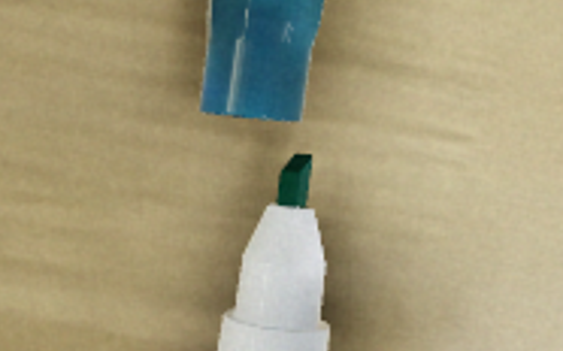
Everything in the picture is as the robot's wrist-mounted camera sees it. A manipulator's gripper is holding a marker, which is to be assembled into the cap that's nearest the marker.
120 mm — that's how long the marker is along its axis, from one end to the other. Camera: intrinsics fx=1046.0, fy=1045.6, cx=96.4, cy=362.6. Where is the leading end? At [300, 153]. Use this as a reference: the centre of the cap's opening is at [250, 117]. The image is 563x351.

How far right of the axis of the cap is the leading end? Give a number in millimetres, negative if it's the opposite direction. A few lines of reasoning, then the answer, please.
Leading end at [300, 153], cap at [250, 117]
Gap along the axis ≈ 4.3 mm
Pushed straight in, it lands at [304, 123]
Its miss has a component of 55.1 px right
Scale that way ≈ 7.06 px/mm
Offset = 55.1 / 7.06 = 7.8 mm
Final answer: 7.8
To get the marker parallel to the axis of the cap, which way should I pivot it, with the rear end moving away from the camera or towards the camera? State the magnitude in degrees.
Towards, 1 deg
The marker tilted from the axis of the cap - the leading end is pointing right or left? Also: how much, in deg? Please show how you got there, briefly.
Leading end at [300, 153]
20 mm back along its center line: [282, 289]
If it were straight, that would be at [281, 289]
The difference has a component of 1.3 px right
At about 6.8 px/mm, that's 1.3 / 6.8 = 0.2 mm
Its rear end leans asin(0.2 / 20) = 1° that way, so its leading end points left
Final answer: Left, 1 deg
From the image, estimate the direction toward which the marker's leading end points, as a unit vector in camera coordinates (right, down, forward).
[0.09, -0.97, -0.25]
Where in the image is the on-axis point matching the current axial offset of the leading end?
[246, 148]
